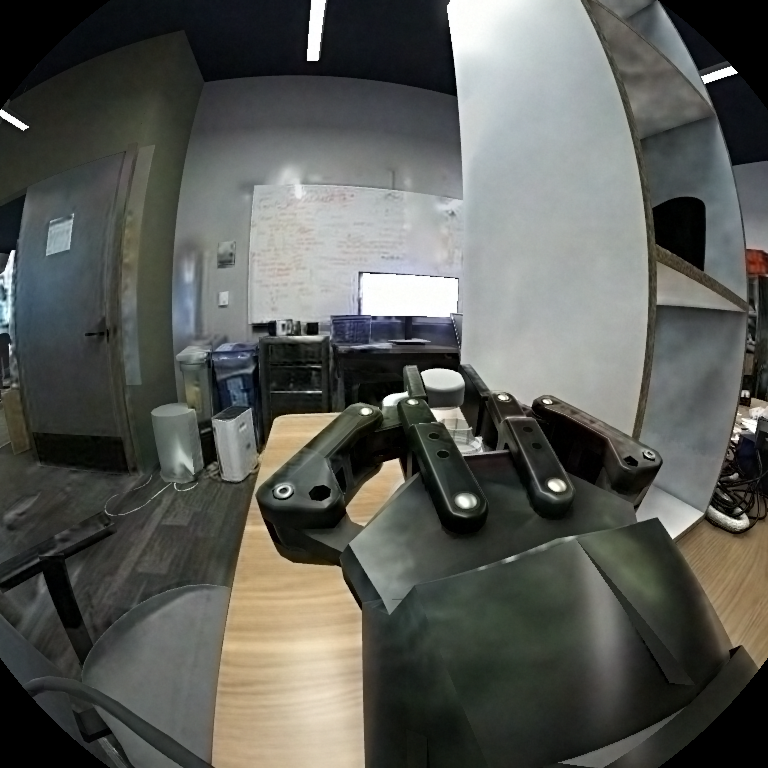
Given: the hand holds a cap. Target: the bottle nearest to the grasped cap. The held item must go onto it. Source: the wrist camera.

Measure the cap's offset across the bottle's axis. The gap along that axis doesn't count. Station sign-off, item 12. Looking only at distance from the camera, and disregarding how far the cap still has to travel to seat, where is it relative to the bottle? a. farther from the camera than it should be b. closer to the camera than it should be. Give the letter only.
a
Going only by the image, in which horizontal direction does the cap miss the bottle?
Leftward
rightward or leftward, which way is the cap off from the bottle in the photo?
leftward
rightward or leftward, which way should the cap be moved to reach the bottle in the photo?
rightward
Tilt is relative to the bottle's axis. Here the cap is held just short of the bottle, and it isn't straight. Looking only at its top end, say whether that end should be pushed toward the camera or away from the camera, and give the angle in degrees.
Away from the camera, 15°
